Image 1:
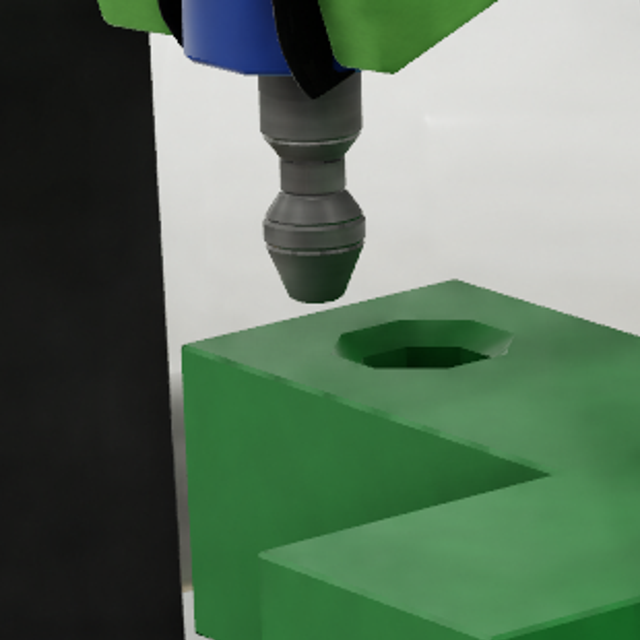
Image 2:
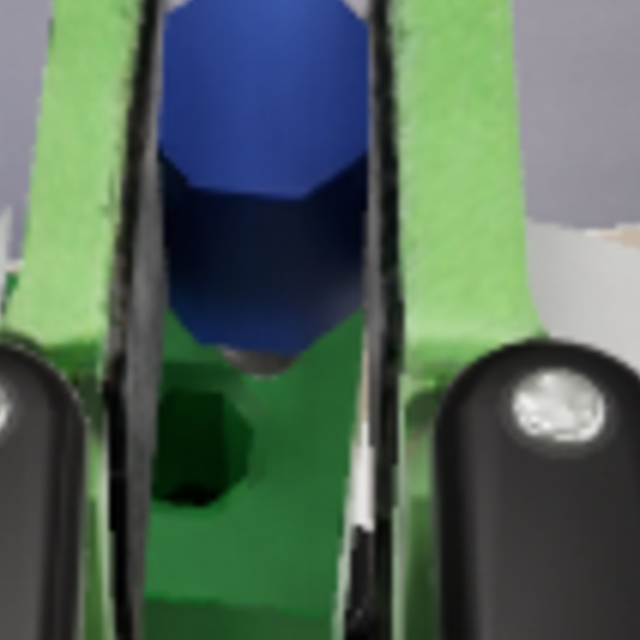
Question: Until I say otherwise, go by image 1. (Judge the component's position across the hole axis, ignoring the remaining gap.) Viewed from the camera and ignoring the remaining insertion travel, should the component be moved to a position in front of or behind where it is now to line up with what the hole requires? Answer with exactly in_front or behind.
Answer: in_front

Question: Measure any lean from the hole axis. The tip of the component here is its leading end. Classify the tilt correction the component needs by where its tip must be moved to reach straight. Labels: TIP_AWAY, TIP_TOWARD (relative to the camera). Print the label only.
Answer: TIP_AWAY

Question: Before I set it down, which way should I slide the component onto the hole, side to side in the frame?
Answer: Right
